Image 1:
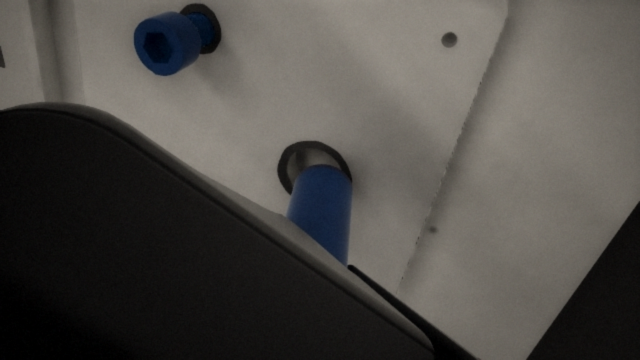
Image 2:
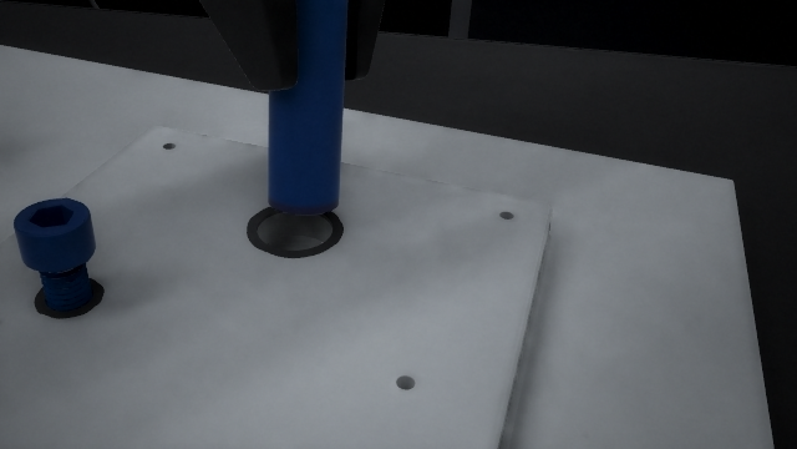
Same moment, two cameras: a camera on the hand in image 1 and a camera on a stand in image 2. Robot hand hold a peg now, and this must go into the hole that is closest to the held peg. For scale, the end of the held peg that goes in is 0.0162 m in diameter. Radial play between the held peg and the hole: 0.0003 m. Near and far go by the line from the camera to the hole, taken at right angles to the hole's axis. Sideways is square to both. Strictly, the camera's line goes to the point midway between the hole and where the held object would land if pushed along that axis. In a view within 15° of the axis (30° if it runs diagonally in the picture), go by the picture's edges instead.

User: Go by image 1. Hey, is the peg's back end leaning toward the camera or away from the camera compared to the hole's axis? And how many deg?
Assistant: 6° toward

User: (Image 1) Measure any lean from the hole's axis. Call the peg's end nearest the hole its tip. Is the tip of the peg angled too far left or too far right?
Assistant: Too far left

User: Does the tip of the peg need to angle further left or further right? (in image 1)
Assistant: Further right
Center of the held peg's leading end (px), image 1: [323, 188]
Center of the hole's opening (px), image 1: [314, 175]
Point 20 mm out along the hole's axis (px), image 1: [288, 214]
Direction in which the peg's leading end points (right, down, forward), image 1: [0.10, -0.51, 0.85]
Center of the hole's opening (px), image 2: [295, 228]
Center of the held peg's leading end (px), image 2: [303, 203]
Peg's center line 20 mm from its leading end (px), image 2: [306, 118]
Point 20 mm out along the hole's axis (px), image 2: [293, 150]
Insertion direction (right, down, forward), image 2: [-0.06, 0.83, 0.56]
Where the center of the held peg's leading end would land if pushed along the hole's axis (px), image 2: [303, 218]
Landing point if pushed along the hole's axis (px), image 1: [328, 181]

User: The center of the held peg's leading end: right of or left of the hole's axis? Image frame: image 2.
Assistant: Right

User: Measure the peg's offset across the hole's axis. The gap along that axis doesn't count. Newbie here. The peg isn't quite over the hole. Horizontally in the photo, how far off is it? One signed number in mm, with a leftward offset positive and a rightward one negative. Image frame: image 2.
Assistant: -2.0 mm

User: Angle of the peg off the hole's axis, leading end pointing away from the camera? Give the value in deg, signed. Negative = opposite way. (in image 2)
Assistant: -12

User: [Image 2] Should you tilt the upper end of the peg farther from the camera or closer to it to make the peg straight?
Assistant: closer
